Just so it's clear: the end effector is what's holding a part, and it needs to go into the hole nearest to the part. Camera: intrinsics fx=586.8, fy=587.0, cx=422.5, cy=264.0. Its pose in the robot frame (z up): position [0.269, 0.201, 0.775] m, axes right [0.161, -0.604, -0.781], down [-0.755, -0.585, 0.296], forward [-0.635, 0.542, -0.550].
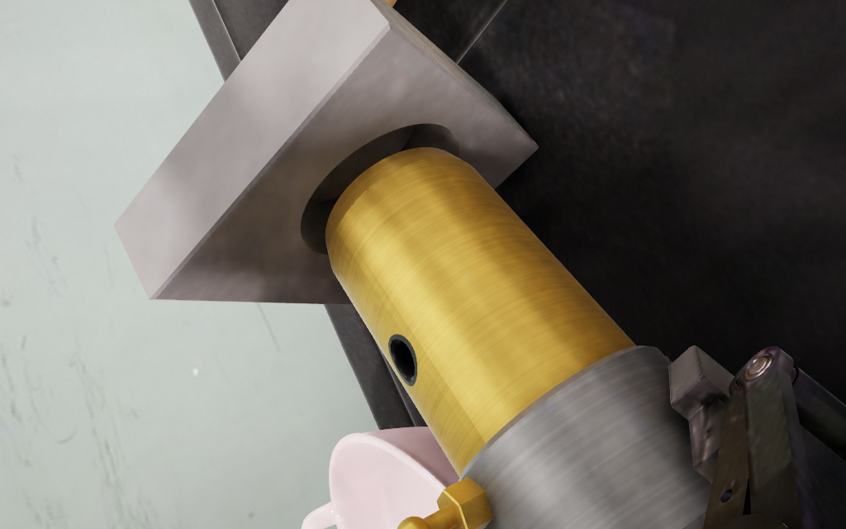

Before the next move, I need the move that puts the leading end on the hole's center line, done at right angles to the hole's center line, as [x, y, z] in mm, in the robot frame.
[3.2, -0.8, 2.8]
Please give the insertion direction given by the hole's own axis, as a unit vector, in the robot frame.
[0.26, 0.97, 0.00]
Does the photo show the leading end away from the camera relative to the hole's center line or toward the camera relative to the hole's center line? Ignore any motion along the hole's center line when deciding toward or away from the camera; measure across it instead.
away
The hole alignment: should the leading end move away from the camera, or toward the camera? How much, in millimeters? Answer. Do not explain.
toward, 4.3 mm
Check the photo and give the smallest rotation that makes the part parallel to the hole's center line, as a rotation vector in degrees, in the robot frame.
[5, -1, -9]
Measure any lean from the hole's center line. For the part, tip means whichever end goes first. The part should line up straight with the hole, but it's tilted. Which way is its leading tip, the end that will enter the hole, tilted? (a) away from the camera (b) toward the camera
a
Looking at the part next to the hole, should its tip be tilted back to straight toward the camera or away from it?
Its tip should be tilted back toward the camera.
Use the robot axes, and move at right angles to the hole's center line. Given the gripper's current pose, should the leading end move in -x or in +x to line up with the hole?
+x
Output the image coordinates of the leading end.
(397, 212)
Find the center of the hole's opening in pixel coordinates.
(383, 194)
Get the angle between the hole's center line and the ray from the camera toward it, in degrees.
61°
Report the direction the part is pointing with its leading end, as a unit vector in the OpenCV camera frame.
[-0.51, -0.69, 0.52]
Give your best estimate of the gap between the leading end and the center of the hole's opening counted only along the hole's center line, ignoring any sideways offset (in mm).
5.0 mm
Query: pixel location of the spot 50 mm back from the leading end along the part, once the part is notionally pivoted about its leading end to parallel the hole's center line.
(497, 350)
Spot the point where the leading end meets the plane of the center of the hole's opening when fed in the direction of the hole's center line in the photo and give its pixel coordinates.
(388, 200)
